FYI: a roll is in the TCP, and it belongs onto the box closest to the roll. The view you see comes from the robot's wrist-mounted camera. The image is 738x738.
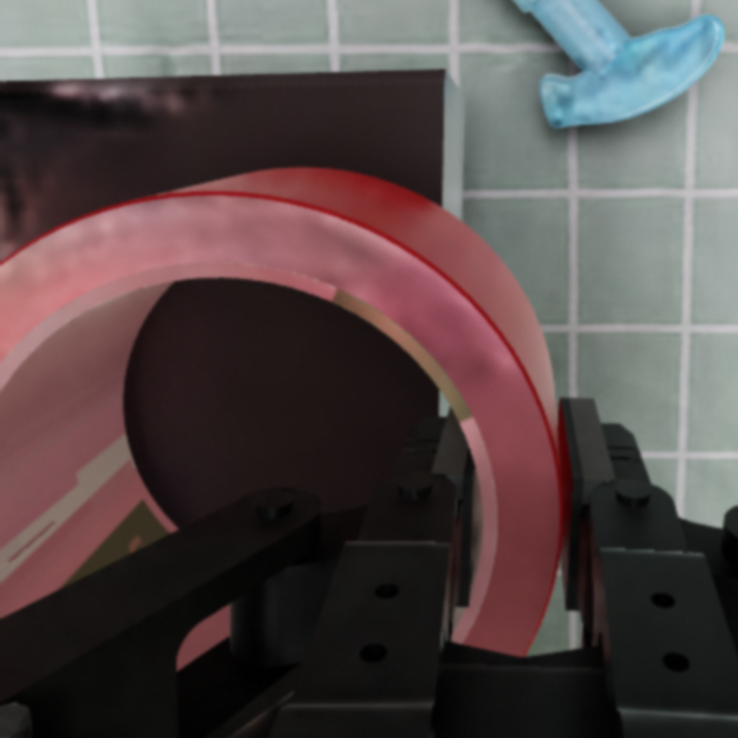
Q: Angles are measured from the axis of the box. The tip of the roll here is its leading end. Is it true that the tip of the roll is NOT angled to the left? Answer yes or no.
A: no

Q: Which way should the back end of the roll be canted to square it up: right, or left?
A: It should be canted left.

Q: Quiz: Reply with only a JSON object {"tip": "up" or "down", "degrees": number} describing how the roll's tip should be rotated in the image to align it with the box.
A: {"tip": "up", "degrees": 2.0}

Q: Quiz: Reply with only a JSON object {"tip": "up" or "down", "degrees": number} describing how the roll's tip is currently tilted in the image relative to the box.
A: {"tip": "down", "degrees": 2.0}

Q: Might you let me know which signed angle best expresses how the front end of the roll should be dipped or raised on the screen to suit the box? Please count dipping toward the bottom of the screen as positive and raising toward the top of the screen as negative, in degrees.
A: -2.0°

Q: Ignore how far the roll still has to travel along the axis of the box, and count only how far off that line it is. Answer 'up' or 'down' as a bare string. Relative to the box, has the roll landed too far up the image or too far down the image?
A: down

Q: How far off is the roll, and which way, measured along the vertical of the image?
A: 14.7 mm toward the bottom

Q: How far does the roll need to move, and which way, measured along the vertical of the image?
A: 14.7 mm toward the top

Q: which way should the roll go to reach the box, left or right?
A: left

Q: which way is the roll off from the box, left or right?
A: right

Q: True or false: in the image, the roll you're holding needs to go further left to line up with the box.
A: True
